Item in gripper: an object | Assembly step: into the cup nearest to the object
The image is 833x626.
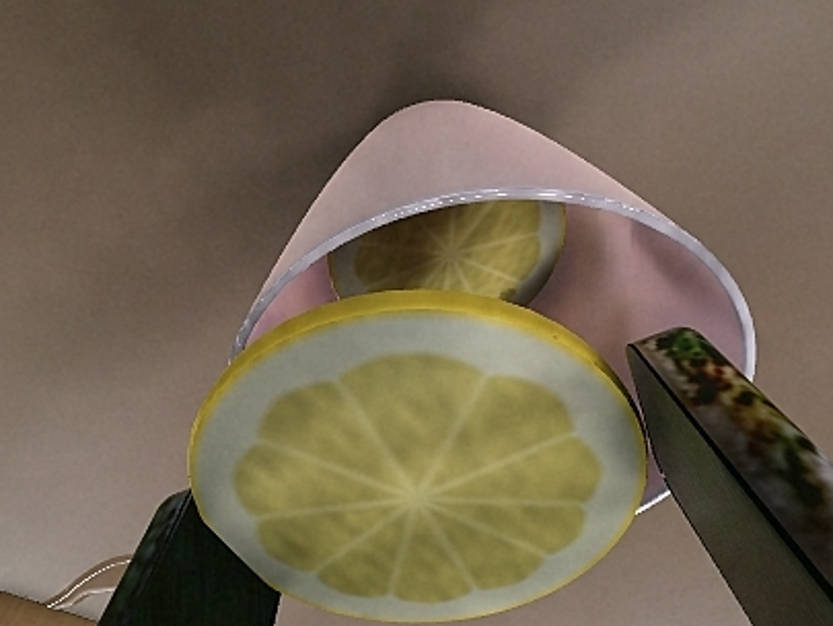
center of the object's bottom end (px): (416, 476)
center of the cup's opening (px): (484, 427)
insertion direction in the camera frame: [-0.01, -0.55, 0.83]
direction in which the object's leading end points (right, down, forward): [0.00, -0.47, 0.88]
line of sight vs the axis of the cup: 51 degrees
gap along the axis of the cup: 7.7 mm
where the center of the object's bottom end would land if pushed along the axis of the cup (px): (414, 429)
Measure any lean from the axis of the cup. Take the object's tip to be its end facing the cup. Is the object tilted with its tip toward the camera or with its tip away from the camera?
It's tilted 6° with its tip away from the camera.
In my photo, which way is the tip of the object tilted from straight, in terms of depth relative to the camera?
Away from the camera
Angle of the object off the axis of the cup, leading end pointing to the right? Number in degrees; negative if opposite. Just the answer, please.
0
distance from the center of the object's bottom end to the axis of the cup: 10.3 mm
